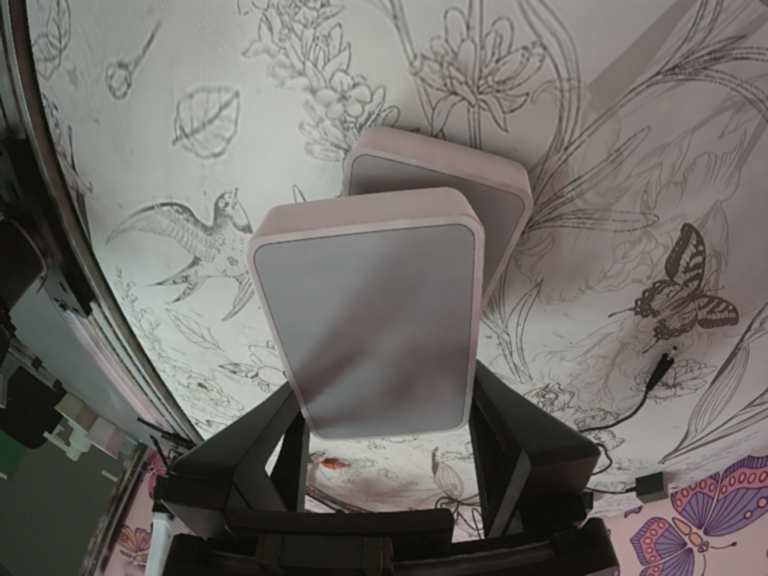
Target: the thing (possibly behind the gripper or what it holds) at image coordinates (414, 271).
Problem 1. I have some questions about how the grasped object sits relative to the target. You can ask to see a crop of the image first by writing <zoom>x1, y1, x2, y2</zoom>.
<zoom>170, 10, 620, 460</zoom>
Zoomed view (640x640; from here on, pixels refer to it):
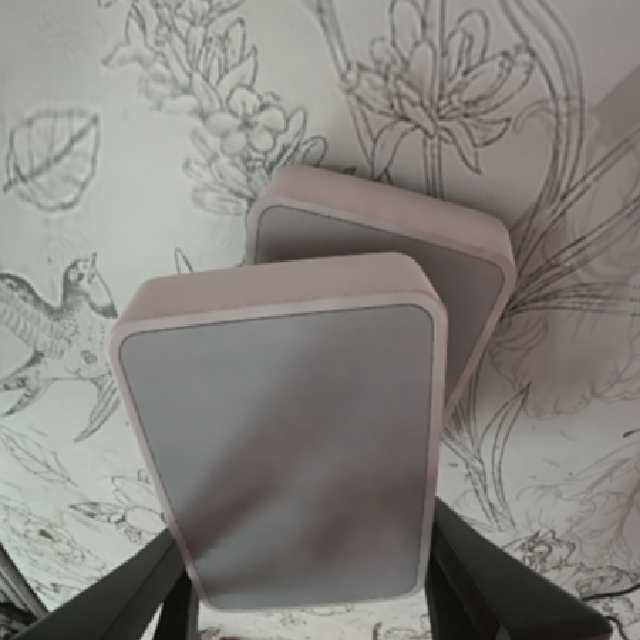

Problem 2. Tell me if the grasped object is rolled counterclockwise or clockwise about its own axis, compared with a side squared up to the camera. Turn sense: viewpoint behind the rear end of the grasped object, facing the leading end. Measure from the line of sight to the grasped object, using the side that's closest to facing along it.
counterclockwise

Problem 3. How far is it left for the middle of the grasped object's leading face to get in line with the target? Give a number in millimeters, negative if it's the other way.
-9.3

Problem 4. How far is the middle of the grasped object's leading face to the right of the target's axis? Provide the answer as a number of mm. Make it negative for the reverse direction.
-9.3

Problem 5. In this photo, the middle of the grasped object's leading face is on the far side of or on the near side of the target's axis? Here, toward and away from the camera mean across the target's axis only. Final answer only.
far side

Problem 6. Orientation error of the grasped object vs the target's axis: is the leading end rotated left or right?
left

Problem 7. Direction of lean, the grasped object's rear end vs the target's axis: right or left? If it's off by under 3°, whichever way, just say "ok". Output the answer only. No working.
right

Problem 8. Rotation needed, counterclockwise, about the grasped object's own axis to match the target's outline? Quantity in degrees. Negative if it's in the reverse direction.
-15

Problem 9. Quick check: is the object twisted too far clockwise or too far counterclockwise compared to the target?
counterclockwise

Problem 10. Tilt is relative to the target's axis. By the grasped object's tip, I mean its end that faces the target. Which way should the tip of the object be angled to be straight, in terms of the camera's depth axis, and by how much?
Toward the camera, 13°

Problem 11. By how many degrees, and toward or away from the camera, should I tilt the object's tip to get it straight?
13 degrees, toward the camera.

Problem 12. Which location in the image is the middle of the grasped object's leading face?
(295, 436)

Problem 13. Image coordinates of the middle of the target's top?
(348, 371)

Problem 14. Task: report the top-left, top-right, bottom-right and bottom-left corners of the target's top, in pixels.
(249, 186), (528, 262), (409, 493), (228, 444)

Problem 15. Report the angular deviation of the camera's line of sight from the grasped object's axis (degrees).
39

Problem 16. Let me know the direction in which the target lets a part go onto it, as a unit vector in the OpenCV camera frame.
[0.22, -0.70, 0.68]

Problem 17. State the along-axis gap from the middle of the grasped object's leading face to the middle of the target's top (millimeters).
23.5

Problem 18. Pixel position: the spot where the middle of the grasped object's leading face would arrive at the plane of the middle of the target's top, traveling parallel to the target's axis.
(313, 376)
